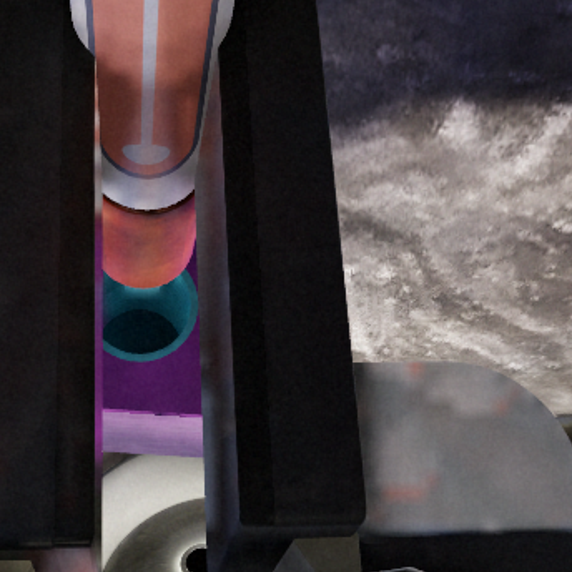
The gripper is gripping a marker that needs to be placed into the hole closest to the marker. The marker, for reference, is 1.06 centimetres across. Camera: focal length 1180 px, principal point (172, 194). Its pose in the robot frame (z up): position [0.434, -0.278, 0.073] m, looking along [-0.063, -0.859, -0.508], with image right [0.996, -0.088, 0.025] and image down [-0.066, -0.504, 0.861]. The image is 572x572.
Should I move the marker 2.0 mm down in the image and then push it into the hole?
Yes. It's already straight, so go ahead.

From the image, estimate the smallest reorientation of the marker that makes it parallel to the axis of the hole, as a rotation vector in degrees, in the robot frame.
[1, 0, 0]

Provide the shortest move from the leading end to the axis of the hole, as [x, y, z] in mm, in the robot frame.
[-0.4, -0.4, 2.0]

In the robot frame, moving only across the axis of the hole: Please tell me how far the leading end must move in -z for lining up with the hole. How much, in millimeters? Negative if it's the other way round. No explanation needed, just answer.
-2.0
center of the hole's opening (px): (139, 303)
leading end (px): (143, 240)
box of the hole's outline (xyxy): [89, 254, 190, 354]
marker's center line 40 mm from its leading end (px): (149, 64)
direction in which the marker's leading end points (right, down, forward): [-0.03, 0.34, 0.94]
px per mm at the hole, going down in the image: 8.5
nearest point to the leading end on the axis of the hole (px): (140, 260)
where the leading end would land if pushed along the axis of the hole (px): (142, 286)
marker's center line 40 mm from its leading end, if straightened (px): (146, 70)
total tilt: 0.7°
